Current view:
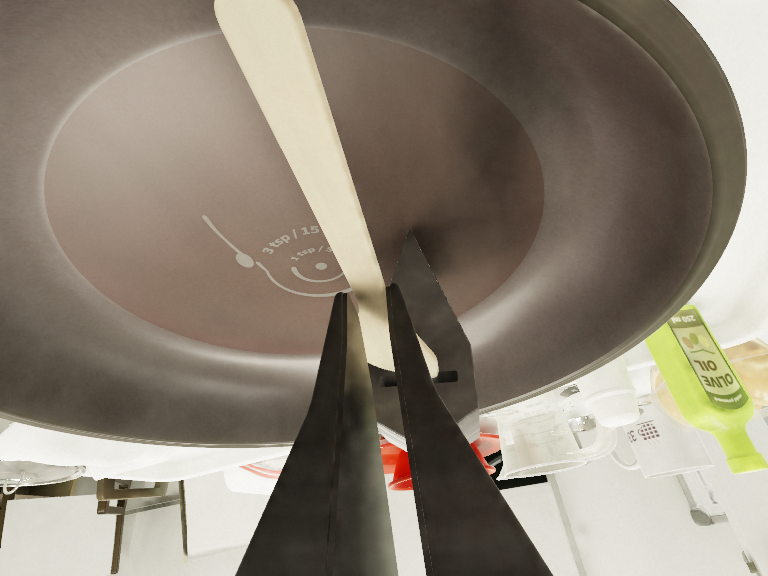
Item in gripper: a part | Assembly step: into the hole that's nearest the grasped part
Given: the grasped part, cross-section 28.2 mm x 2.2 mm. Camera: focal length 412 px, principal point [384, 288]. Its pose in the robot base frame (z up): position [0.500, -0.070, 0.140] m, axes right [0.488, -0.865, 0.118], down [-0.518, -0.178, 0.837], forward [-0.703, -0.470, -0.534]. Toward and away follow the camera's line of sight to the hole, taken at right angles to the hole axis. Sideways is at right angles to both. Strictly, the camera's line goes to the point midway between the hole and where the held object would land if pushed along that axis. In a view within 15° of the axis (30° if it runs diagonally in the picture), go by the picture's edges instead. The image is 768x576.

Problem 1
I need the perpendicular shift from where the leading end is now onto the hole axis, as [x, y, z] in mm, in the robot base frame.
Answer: [3.1, -3.5, 1.1]

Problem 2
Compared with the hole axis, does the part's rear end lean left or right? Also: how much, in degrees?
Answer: Right, 1 degree

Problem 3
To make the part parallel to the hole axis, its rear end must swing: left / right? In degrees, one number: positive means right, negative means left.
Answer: -1

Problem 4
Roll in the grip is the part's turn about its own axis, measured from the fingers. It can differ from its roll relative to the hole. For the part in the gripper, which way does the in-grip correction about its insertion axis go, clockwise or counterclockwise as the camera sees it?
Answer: counterclockwise

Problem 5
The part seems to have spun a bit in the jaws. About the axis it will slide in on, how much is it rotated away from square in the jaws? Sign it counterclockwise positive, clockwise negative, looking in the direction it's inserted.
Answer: -22°

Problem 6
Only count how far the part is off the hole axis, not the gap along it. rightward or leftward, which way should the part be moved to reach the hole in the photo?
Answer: rightward

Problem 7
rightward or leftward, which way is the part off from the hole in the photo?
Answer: leftward
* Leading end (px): [402, 370]
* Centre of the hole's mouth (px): [418, 378]

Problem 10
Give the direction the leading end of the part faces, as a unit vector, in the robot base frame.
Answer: [-0.77, -0.63, -0.03]

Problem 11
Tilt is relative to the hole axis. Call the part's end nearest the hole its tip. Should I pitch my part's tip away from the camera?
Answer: No.

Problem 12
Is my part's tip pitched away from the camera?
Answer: Yes.
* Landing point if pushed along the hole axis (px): [405, 378]

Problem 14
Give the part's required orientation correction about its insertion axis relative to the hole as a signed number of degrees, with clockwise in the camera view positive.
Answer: -17°

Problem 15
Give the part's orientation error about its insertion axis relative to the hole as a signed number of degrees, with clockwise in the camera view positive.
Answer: 17°
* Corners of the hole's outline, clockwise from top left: [379, 376], [457, 370], [458, 381], [379, 387]
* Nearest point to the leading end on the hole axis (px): [415, 371]
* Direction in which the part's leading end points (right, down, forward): [0.16, 0.48, 0.86]

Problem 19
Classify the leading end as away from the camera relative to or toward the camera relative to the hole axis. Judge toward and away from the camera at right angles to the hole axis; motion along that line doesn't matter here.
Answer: Away

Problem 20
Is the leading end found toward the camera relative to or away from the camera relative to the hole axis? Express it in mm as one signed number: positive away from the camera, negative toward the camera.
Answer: 2.2
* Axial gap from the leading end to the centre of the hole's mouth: 8.7 mm
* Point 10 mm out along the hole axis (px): [414, 370]
